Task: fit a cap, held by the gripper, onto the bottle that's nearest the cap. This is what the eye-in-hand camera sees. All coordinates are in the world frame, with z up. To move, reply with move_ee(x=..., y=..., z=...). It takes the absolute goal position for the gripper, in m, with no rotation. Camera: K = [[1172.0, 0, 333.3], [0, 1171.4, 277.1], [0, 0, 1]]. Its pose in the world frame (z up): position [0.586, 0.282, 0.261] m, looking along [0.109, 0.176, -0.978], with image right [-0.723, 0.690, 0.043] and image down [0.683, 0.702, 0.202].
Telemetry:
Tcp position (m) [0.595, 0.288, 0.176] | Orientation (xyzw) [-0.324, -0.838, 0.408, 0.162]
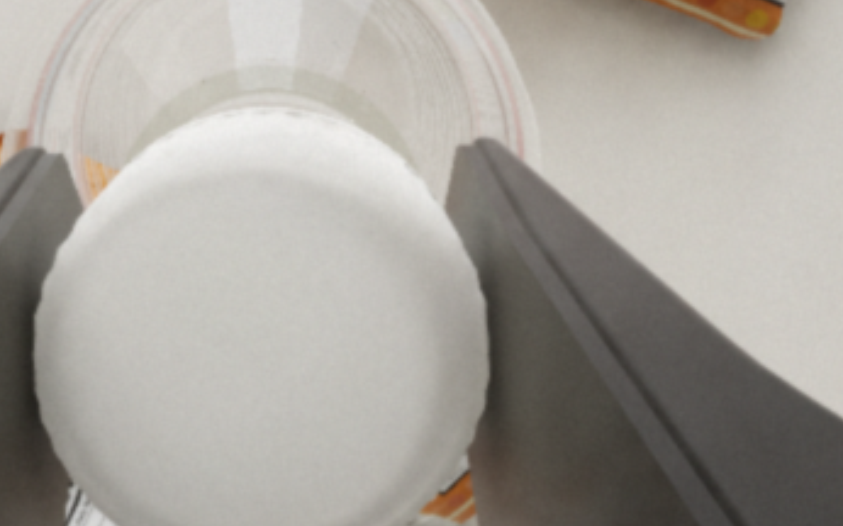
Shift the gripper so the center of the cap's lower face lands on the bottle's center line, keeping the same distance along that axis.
move_ee(x=0.594, y=0.287, z=0.176)
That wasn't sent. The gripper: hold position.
move_ee(x=0.595, y=0.288, z=0.176)
